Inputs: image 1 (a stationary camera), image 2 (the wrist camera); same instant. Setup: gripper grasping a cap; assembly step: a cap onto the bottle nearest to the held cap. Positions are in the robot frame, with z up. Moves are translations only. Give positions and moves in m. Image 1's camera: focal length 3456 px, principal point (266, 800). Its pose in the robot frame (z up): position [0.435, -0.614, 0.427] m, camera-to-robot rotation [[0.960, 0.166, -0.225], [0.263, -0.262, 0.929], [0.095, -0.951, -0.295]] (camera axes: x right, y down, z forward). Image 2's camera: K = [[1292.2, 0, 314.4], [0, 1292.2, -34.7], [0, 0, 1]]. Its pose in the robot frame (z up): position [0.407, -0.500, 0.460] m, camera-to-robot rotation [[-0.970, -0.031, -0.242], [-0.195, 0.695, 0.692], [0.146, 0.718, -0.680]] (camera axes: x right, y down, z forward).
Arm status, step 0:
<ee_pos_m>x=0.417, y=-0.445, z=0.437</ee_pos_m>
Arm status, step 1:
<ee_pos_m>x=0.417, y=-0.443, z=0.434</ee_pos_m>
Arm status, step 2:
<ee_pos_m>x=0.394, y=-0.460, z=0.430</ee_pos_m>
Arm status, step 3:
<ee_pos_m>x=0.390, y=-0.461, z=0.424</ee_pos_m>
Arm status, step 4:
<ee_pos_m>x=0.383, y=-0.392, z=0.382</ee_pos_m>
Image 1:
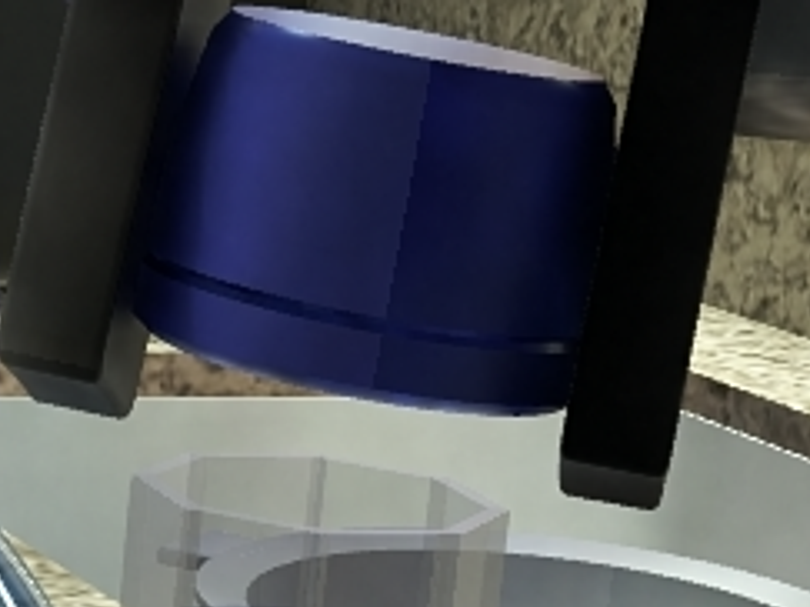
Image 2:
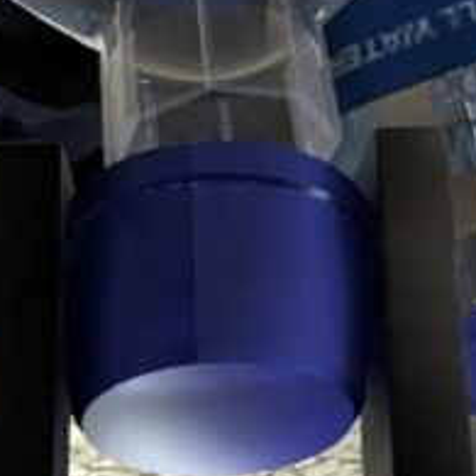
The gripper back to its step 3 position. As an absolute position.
x=0.390, y=-0.461, z=0.424

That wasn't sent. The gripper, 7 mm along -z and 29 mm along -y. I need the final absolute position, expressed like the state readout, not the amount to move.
x=0.383, y=-0.421, z=0.375

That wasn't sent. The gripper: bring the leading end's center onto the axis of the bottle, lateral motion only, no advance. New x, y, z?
x=0.381, y=-0.390, z=0.382
